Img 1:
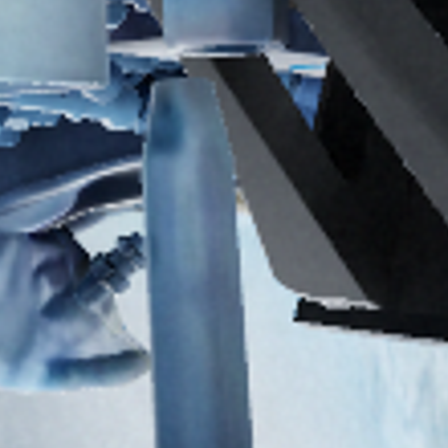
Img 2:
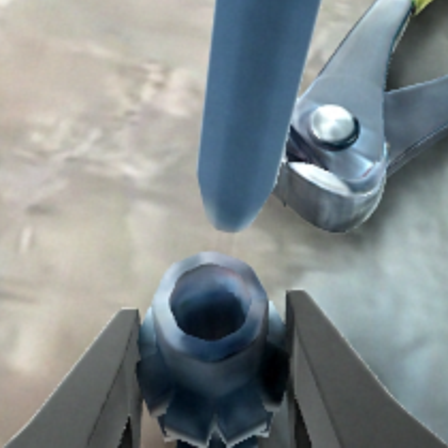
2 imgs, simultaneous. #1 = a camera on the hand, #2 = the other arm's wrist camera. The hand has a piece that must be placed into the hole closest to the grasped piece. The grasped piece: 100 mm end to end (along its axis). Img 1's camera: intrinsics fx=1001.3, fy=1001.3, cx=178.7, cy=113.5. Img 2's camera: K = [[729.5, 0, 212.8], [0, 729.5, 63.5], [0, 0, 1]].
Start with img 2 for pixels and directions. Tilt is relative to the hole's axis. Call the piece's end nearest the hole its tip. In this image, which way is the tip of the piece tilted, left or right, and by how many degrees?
Left, 6 degrees
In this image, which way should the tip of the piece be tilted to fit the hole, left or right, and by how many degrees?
Right, 6 degrees
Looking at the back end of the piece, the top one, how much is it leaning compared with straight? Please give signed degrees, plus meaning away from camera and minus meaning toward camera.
+3°
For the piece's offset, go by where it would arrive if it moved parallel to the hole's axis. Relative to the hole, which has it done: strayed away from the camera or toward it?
away
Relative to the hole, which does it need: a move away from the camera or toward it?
toward
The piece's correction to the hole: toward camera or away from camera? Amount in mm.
Toward camera, 10 mm.
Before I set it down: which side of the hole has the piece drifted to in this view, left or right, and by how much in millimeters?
Right, 3 millimeters
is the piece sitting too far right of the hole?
yes
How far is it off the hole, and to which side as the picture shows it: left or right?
3 mm to the right
